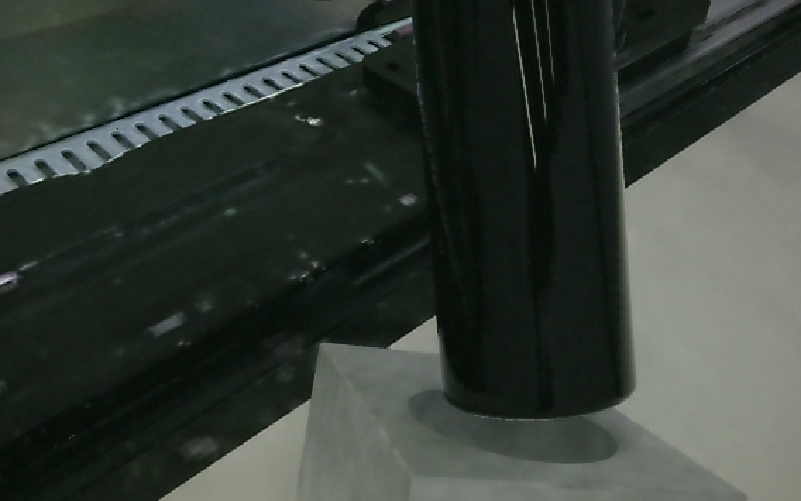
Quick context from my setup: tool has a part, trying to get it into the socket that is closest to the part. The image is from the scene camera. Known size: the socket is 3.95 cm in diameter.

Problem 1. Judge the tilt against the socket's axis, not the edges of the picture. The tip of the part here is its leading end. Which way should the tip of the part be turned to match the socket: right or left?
Left

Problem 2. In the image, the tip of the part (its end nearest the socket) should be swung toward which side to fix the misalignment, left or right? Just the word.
left
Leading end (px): (538, 396)
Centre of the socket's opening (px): (511, 421)
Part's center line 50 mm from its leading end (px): (518, 125)
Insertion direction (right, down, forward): [-0.17, 0.98, 0.11]
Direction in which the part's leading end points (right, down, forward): [0.08, 0.99, 0.07]
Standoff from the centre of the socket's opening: 5.8 mm
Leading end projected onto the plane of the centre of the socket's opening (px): (533, 426)
